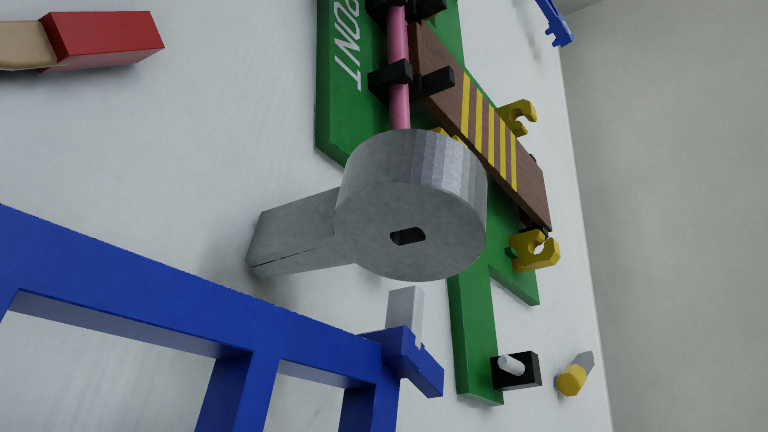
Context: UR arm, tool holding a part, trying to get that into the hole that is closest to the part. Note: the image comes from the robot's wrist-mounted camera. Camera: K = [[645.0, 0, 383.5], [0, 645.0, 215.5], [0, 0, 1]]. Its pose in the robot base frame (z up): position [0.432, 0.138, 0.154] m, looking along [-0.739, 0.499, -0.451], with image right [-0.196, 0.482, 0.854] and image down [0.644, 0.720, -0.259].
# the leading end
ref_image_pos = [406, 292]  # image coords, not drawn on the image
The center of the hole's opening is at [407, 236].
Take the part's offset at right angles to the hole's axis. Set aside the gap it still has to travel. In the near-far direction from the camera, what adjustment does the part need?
Move it nearer the camera.

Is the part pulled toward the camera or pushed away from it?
pushed

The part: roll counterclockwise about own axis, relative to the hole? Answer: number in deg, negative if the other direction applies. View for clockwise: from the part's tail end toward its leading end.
+1.7
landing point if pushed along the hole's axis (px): [413, 240]
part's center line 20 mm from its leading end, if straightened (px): [399, 352]

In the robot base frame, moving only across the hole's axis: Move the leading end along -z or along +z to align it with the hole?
-z
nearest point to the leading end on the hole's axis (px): [400, 288]

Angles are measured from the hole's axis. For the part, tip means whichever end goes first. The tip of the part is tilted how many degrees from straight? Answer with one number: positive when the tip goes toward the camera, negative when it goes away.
+2.1°

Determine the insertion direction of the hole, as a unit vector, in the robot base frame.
[-0.99, -0.13, 0.00]

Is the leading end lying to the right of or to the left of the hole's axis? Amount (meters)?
0.0020 m right

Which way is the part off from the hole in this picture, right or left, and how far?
Right, 2.0 mm
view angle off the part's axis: 56.8 degrees
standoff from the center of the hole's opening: 0.0201 m

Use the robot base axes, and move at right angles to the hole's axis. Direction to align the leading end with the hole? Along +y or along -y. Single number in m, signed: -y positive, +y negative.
+0.0023
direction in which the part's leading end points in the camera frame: [0.11, -0.76, 0.64]
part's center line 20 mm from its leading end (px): [400, 354]

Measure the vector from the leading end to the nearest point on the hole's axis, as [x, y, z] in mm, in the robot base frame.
[0.3, -2.3, -0.9]

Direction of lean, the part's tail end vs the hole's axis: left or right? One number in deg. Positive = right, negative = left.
+1.5
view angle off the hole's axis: 49.7 degrees
